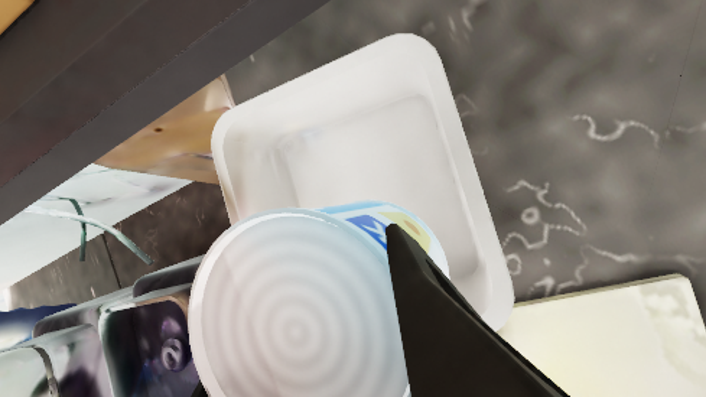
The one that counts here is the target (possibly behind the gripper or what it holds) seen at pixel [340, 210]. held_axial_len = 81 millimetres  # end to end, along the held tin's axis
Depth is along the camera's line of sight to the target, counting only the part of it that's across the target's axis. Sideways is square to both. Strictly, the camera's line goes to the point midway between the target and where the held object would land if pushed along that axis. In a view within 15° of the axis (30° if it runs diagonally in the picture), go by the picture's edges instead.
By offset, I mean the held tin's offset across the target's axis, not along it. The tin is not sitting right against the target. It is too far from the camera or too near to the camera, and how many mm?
Too near to the camera, by 16.4 mm.

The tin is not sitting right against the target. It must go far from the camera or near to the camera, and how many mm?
Far from the camera, by 16.4 mm.

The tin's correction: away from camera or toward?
Away from the camera.

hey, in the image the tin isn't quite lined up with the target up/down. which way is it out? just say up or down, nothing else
down

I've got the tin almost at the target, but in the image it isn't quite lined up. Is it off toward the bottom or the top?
bottom

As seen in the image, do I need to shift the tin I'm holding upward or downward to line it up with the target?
upward
